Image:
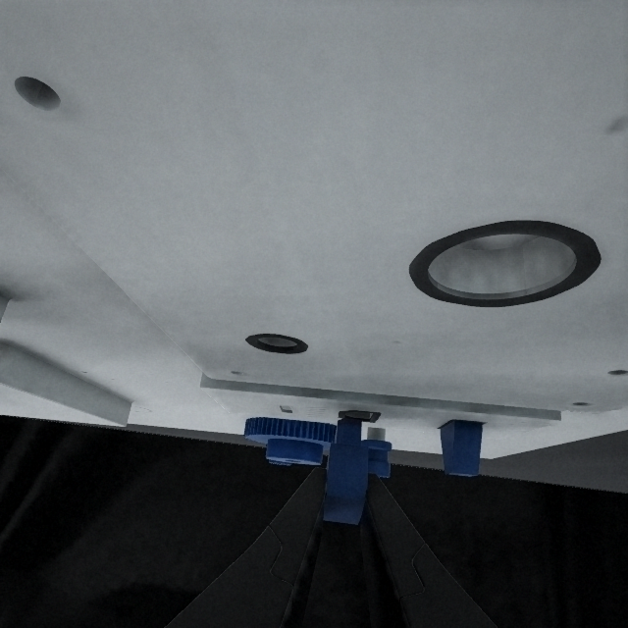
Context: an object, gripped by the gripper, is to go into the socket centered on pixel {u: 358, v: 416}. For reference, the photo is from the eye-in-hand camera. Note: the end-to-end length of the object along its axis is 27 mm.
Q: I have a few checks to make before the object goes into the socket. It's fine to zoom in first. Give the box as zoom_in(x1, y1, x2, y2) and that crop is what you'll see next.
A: zoom_in(280, 370, 440, 530)
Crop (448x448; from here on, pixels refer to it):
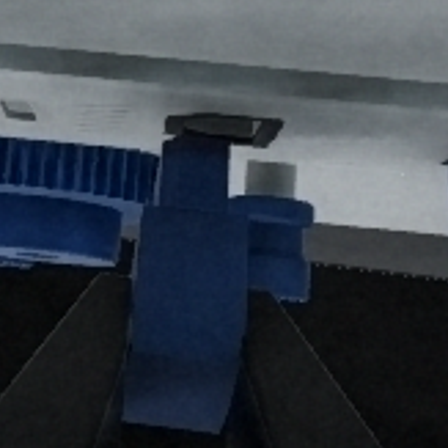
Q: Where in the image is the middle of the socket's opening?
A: (220, 130)
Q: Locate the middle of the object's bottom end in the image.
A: (189, 170)
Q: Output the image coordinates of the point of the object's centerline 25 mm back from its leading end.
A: (178, 376)
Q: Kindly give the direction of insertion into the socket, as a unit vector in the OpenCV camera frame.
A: [0.10, -0.92, 0.37]
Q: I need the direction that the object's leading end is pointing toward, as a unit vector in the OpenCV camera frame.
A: [0.10, -0.72, 0.68]
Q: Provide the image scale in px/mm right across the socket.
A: 7.6
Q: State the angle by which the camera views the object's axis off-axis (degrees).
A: 61 deg
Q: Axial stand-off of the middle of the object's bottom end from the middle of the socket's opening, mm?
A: 7 mm
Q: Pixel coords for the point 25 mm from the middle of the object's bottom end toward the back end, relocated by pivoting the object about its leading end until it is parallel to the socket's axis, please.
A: (175, 390)
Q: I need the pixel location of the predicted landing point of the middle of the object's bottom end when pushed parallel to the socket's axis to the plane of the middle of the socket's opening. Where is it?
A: (193, 113)
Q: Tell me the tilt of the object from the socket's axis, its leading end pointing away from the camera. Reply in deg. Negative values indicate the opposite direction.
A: 21
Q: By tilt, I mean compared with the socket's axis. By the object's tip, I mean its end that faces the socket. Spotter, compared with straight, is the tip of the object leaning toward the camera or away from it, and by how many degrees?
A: Away from the camera, 21°
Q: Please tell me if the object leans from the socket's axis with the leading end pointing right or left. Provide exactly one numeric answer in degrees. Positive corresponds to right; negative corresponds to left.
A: -1
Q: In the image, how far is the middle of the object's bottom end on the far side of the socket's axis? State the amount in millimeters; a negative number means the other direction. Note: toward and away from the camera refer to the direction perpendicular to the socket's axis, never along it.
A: -10
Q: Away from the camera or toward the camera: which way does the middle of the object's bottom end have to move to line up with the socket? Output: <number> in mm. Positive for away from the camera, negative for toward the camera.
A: 10
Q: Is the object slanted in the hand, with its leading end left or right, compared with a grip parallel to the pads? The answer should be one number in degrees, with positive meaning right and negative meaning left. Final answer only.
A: 0
